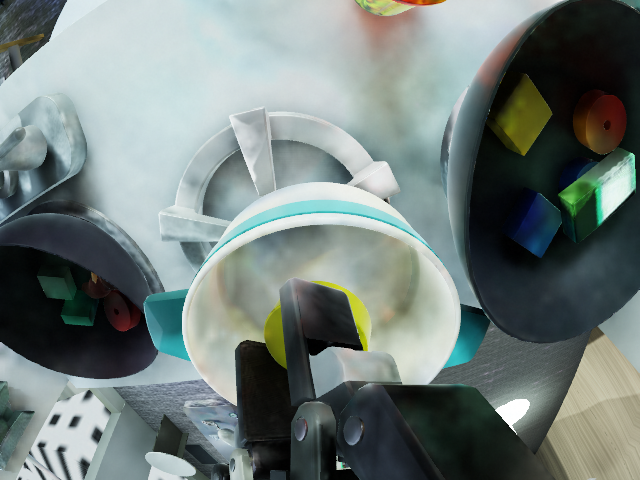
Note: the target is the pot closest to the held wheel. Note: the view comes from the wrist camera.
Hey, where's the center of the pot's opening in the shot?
(323, 352)
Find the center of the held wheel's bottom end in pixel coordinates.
(322, 323)
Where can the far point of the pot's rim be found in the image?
(328, 424)
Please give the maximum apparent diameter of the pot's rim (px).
269 px
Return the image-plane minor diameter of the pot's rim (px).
198 px
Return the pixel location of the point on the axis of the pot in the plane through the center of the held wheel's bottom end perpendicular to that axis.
(324, 362)
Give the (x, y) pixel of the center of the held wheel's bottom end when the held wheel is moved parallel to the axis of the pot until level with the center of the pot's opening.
(321, 313)
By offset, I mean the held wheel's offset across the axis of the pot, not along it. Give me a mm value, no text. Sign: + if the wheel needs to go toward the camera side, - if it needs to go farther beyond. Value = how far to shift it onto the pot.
-22.0
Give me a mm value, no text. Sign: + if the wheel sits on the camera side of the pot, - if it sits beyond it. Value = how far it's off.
22.0
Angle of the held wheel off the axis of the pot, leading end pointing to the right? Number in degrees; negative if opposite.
15.5
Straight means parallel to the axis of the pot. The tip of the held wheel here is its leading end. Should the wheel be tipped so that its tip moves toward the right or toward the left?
Its tip should move toward the left.
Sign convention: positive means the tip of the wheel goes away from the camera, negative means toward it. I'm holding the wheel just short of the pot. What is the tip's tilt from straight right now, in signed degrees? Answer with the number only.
5.1
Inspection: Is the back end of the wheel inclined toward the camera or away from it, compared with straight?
The back end is inclined 5.1° toward the camera.
